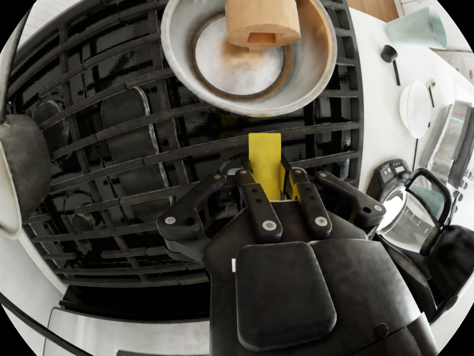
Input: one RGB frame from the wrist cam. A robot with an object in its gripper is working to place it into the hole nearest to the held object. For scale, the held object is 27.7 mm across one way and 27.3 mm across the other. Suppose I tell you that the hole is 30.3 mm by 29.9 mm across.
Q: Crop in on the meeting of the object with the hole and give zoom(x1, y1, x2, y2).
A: zoom(150, 0, 410, 260)
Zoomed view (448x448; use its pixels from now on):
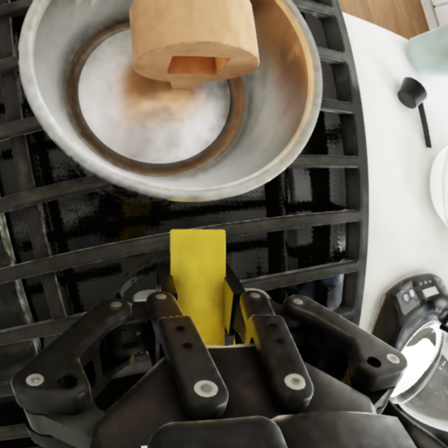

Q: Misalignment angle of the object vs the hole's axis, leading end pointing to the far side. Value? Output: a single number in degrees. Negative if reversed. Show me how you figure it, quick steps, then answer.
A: If it were straight, the object would be seen about 100° from end-on
It's seen about 83° from end-on
Its rear end leans 100 - 83 = 17° to the near side, so its leading end points to the far side
=> 17

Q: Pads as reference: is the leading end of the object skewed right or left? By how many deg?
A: right, 1°

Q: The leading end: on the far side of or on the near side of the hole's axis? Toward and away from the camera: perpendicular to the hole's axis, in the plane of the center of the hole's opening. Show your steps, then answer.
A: Leading end at (196, 232), hole at (196, 65)
Gap along the axis ≈ 93.7 mm
Pushed straight in, it lands at (185, 59)
Its miss has a component of 6.7 px to the near side
Scale that way ≈ 0.61 px/mm
Offset = 6.7 / 0.61 = 11.0 mm
=> near side

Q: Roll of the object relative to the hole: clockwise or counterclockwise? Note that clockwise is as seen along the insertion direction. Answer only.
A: counterclockwise
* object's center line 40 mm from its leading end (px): (196, 308)
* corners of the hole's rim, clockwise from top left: (172, 55), (231, 58), (216, 74), (166, 74)
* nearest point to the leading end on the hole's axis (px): (206, 228)
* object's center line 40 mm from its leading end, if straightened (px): (197, 302)
